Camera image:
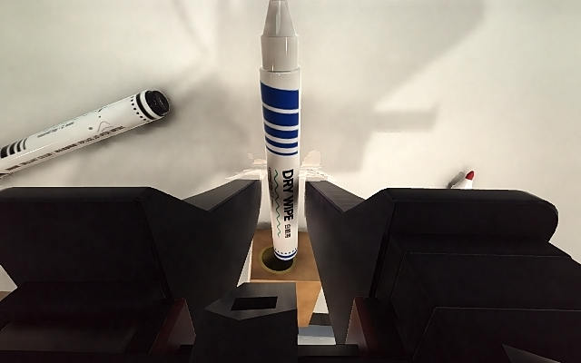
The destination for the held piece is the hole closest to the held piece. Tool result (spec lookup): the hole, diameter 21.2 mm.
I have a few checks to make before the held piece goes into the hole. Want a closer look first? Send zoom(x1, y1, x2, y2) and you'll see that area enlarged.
zoom(190, 160, 340, 310)
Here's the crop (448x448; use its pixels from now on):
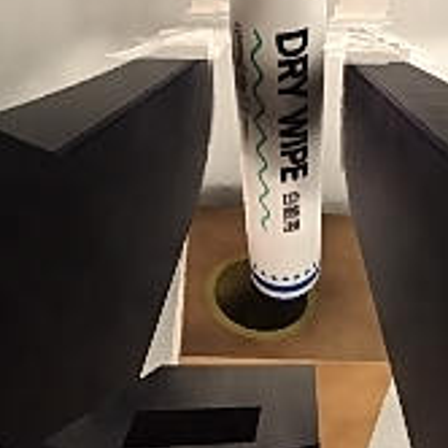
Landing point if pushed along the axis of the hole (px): (282, 294)
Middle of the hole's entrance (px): (261, 292)
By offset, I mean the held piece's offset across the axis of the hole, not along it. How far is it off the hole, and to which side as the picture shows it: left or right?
5 mm to the right
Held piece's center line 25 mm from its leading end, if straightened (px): (305, 189)
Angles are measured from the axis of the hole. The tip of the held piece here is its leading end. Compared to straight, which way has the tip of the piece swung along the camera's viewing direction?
Away from the camera
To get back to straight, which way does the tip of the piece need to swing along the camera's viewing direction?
Toward the camera
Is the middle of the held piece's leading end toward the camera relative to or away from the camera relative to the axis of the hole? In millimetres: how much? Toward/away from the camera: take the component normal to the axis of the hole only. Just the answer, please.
Away, 1 mm
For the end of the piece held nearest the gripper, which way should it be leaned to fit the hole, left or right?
right
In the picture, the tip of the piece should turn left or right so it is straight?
left
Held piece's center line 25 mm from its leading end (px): (283, 207)
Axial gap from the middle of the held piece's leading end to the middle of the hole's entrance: 4 mm
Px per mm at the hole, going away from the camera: 3.4
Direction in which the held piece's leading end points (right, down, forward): [0.00, 0.78, 0.63]
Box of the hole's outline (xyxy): [214, 258, 307, 331]
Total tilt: 16 degrees
